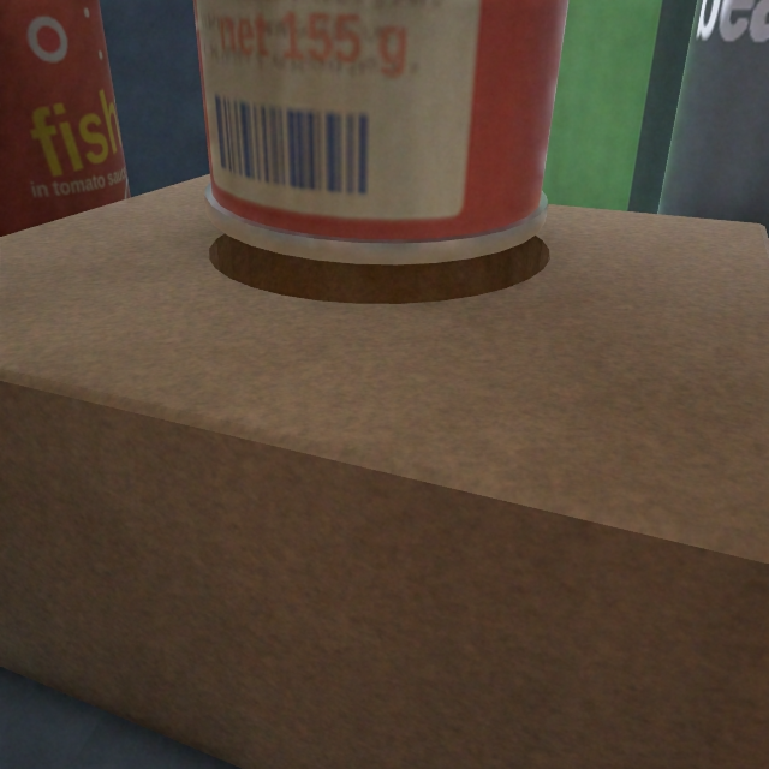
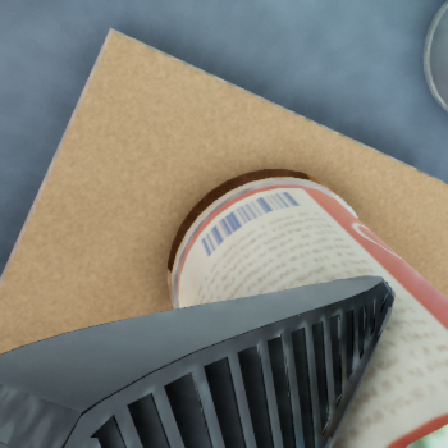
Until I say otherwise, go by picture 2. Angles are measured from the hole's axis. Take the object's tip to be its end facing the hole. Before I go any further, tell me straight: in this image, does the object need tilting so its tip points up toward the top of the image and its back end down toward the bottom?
No
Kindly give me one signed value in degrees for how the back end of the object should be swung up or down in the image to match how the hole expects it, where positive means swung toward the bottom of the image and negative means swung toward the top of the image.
-3°
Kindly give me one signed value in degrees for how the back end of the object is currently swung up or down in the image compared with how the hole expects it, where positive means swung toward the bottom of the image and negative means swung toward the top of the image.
+3°
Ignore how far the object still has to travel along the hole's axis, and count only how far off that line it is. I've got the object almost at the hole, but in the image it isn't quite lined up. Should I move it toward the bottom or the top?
bottom
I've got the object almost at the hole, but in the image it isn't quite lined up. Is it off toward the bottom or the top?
top
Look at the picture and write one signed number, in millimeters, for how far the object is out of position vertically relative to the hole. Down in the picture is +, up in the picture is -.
-0.6 mm
